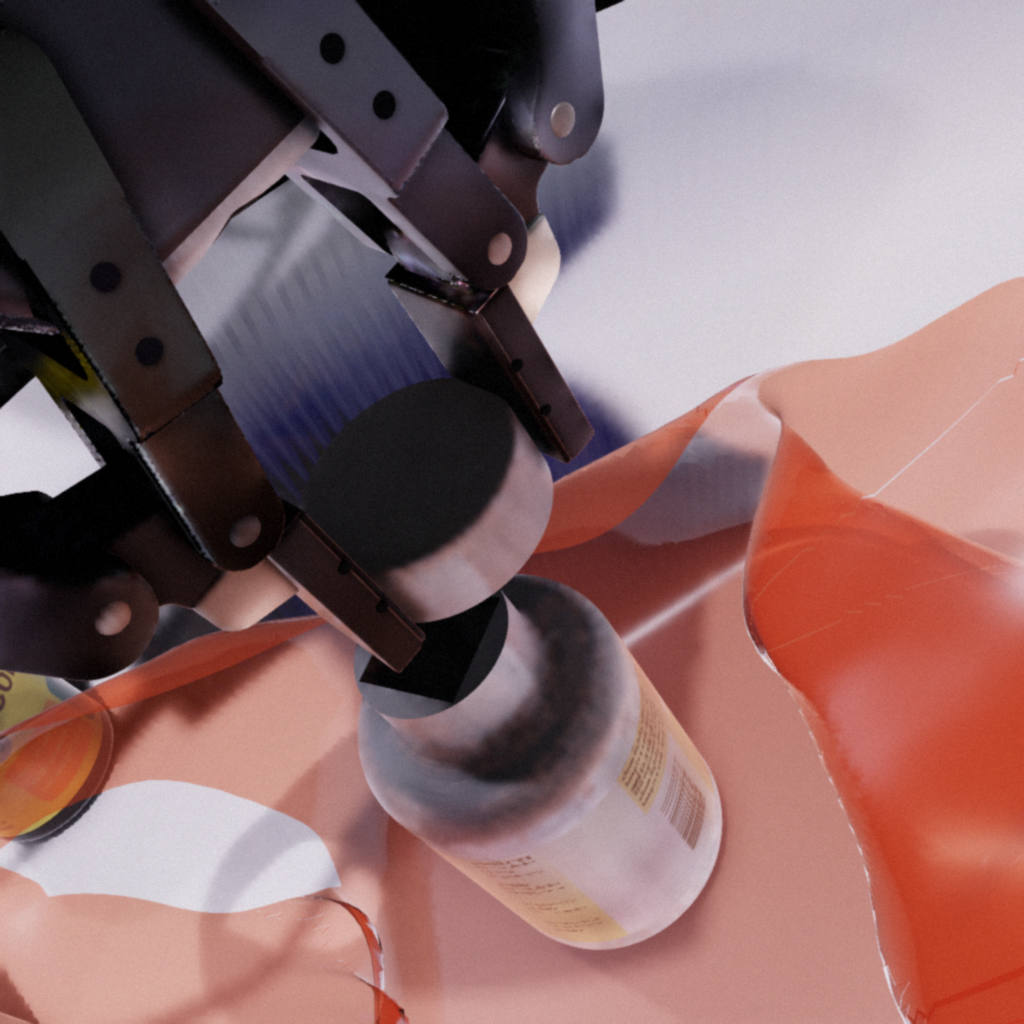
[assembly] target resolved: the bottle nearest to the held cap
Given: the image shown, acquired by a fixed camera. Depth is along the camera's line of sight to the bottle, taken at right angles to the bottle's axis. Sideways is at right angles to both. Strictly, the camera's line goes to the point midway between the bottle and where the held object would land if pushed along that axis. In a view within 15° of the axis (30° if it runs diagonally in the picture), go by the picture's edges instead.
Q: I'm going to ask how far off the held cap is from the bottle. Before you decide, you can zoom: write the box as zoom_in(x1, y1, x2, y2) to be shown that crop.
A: zoom_in(290, 420, 730, 860)
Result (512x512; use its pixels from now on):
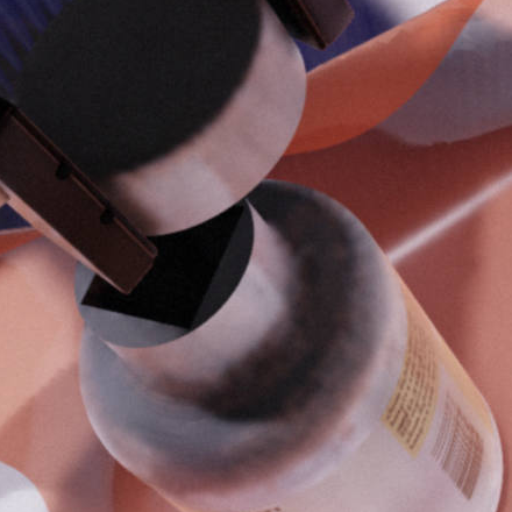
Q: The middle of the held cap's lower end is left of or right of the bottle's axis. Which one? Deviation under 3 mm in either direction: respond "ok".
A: right
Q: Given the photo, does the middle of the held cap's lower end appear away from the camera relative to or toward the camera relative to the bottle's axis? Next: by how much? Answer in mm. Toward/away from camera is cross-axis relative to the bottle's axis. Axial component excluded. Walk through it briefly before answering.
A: Lower end at (181, 117), bottle at (162, 255)
Gap along the axis ≈ 18.0 mm
Pushed straight on, it lands at (234, 184)
Its miss has a component of 6.2 px away from the camera
Scale that way ≈ 4.79 px/mm
Offset = 6.2 / 4.79 = 1.3 mm
Answer: away, 1.3 mm
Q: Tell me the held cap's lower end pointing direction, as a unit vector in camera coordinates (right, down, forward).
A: [0.42, 0.57, 0.71]
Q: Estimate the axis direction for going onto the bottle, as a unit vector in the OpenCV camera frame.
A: [0.41, 0.58, 0.71]
